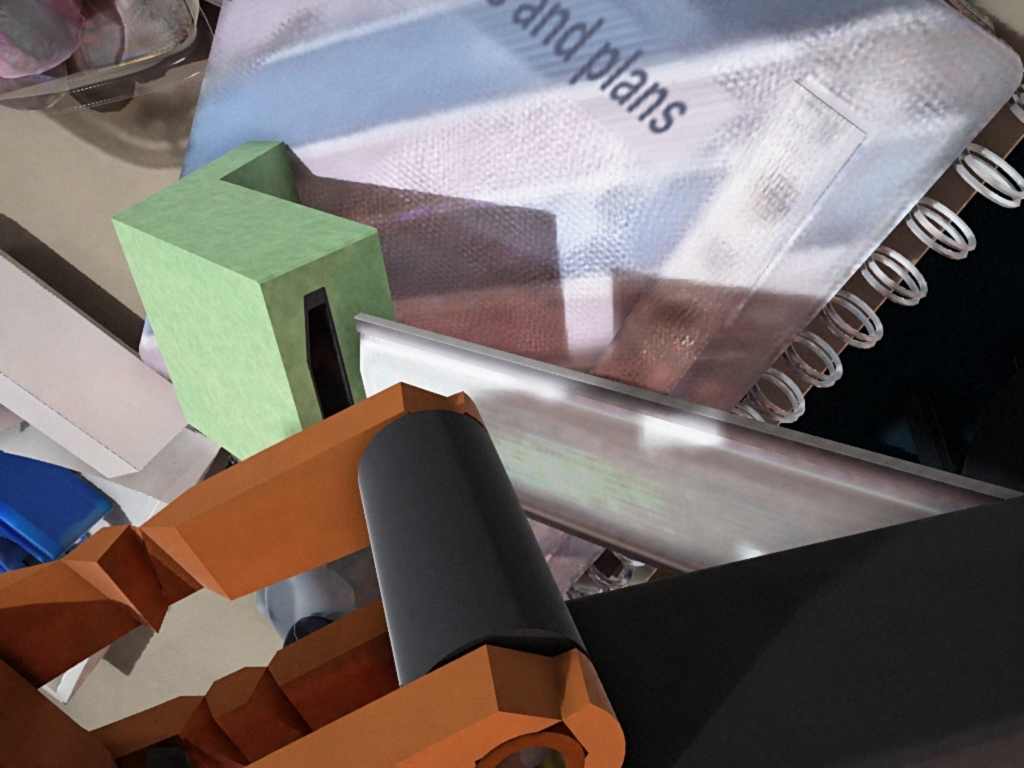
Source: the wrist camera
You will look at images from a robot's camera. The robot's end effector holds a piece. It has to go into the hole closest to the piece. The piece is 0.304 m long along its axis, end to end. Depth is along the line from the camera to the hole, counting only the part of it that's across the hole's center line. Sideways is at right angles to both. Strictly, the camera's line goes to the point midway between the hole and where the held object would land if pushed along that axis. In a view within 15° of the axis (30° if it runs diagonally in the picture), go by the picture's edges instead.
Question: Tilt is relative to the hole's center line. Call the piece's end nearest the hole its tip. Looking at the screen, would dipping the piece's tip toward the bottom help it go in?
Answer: No
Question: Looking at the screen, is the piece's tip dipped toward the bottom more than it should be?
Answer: Yes
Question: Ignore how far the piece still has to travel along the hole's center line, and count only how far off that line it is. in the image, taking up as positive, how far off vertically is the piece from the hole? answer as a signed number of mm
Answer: +2.5 mm
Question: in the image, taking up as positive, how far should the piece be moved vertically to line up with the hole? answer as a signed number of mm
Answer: -2.5 mm
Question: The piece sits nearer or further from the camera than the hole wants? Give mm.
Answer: Nearer, 3.0 mm.
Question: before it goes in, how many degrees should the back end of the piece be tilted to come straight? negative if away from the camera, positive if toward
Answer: +6°
